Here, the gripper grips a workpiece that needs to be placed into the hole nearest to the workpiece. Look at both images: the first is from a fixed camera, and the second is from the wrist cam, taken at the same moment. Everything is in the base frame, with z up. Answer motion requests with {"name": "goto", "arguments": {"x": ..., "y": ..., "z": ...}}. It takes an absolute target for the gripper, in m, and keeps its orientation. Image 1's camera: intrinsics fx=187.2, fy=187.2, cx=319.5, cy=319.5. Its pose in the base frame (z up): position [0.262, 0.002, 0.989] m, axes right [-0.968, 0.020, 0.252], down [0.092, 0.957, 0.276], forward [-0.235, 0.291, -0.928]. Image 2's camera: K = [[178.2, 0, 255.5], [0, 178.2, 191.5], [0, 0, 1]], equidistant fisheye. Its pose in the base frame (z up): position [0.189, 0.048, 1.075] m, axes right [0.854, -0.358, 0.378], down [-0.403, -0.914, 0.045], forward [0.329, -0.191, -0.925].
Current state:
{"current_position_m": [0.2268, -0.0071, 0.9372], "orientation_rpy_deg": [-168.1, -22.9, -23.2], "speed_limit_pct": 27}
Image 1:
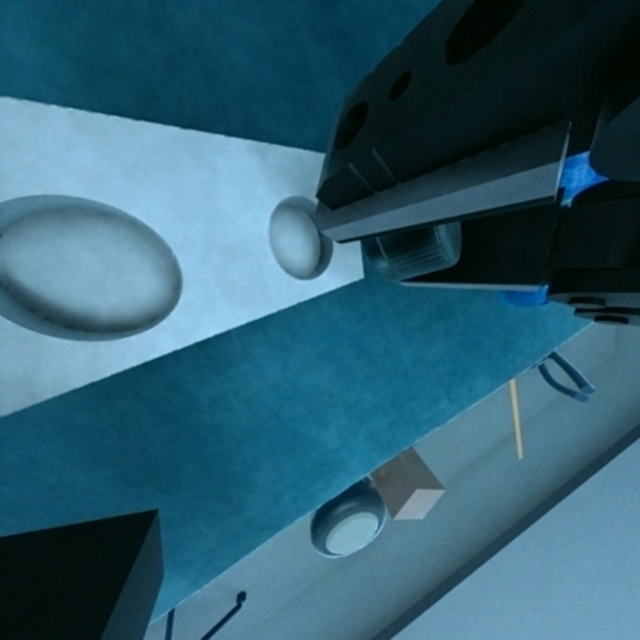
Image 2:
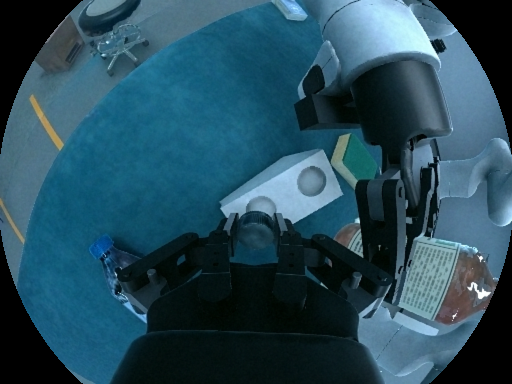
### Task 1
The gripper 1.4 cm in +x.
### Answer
{"name": "goto", "arguments": {"x": 0.2408, "y": -0.0071, "z": 0.9372}}

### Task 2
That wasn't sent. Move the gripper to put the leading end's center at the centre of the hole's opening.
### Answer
{"name": "goto", "arguments": {"x": 0.2458, "y": -0.0070, "z": 0.9092}}
